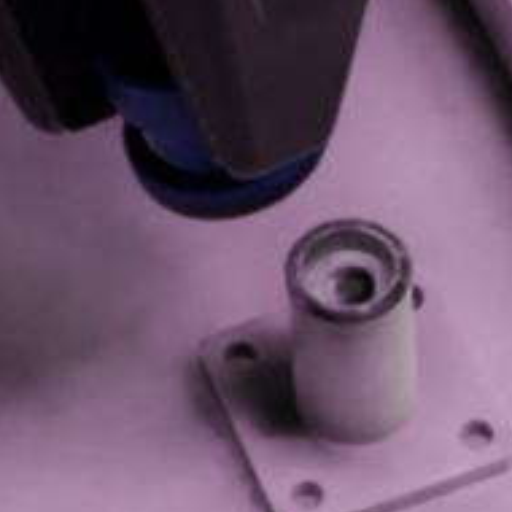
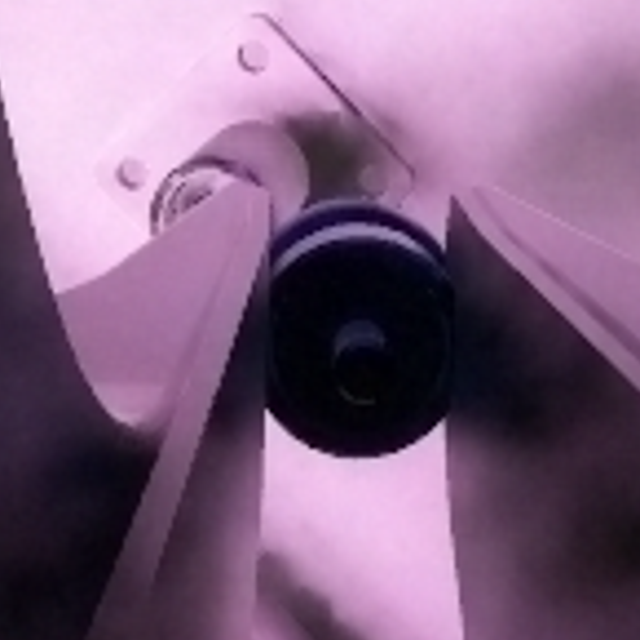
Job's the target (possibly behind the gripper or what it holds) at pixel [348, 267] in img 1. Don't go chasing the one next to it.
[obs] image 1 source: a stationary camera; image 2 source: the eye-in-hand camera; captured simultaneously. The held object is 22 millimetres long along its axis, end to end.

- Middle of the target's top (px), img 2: (210, 222)
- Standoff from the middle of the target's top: 4 mm
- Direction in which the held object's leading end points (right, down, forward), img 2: [-0.07, 0.02, 1.00]
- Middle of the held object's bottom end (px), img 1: (232, 139)
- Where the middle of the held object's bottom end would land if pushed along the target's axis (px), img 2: (359, 290)
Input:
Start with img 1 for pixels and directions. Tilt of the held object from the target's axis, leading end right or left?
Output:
Right
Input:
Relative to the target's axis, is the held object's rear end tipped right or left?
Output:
Left
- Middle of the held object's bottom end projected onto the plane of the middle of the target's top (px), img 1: (236, 176)
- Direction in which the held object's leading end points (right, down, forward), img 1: [0.22, 0.57, 0.79]
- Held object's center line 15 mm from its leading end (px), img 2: (360, 350)
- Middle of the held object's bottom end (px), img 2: (350, 306)
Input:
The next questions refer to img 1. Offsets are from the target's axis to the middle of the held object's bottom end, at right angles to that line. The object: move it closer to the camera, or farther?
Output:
Closer
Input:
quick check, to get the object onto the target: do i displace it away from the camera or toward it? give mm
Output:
toward the camera, 8 mm
